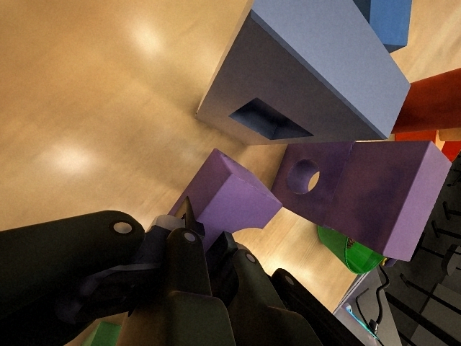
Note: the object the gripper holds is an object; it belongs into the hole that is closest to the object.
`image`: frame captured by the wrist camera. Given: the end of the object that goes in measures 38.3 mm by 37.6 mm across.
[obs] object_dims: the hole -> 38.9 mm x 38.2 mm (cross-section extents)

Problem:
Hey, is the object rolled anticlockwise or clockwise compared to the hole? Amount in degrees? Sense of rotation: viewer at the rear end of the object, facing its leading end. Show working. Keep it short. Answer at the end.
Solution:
Across its leading end, its midline runs from (221, 157) to (266, 186)
Matched to the hole, that would run from (221, 156) to (268, 188)
So it's rolled about 6° clockwise
=> 6° clockwise
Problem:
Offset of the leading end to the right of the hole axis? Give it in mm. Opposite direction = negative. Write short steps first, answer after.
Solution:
Leading end at (246, 173), hole at (265, 124)
Gap along the axis ≈ 31.4 mm
Pushed straight in, it lands at (267, 123)
Its miss has a component of 0.7 px to the right
Scale that way ≈ 1.71 px/mm
Offset = 0.7 / 1.71 = 0.4 mm
=> 0.4
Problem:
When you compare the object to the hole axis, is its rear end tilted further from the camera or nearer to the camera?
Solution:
further
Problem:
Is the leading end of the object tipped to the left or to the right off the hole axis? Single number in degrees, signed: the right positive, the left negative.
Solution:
16
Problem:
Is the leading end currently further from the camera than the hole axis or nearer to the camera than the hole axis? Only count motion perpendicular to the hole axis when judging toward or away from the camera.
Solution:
nearer
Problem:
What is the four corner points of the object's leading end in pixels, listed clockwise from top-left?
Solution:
(214, 146), (254, 173), (284, 204), (232, 172)
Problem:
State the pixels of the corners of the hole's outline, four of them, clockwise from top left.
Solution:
(227, 116), (257, 96), (314, 136), (270, 140)
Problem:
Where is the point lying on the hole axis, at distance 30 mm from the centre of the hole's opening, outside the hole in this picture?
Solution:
(247, 171)
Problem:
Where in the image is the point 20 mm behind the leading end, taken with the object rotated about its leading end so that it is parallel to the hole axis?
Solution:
(234, 205)
